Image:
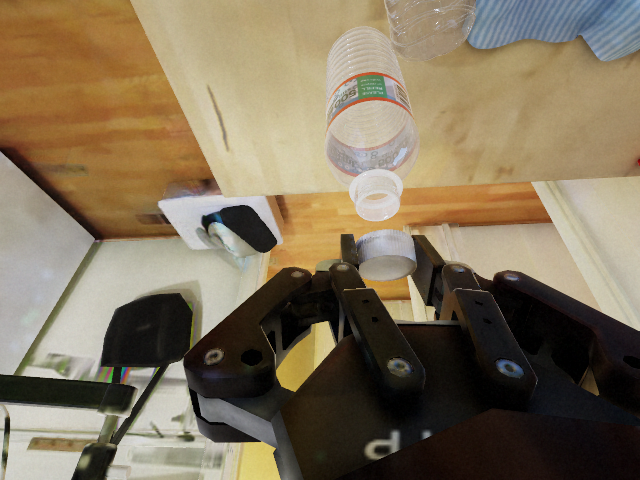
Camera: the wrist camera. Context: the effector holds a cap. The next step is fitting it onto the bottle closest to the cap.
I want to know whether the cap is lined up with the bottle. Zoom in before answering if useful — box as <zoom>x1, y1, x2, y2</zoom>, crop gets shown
<zoom>340, 140, 460, 260</zoom>
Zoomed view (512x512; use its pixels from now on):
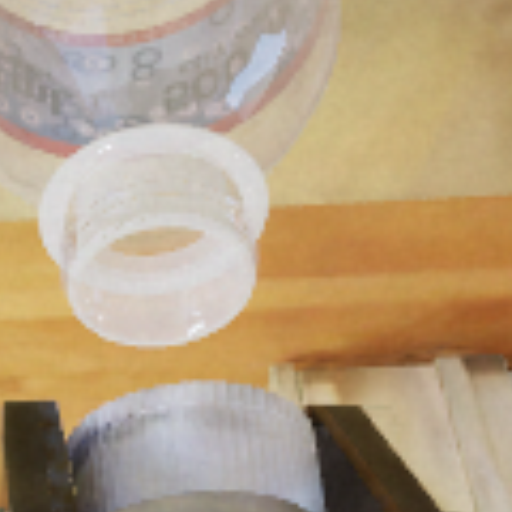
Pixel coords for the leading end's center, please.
[185, 447]
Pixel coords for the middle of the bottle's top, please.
[160, 287]
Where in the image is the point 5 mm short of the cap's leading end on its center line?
[190, 482]
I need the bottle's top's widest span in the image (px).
188 px
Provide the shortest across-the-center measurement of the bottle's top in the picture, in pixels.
126 px
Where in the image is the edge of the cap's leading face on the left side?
[62, 460]
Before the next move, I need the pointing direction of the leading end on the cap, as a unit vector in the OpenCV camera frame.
[0.01, -0.84, 0.54]
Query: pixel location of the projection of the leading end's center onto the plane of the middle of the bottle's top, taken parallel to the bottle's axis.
[167, 289]
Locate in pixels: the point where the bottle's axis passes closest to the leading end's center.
[178, 445]
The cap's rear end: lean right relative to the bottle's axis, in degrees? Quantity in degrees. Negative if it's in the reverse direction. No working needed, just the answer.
0
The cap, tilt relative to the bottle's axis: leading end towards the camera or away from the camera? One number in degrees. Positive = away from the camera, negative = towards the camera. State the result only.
-5
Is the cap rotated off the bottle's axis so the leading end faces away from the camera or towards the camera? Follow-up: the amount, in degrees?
Towards, 5°
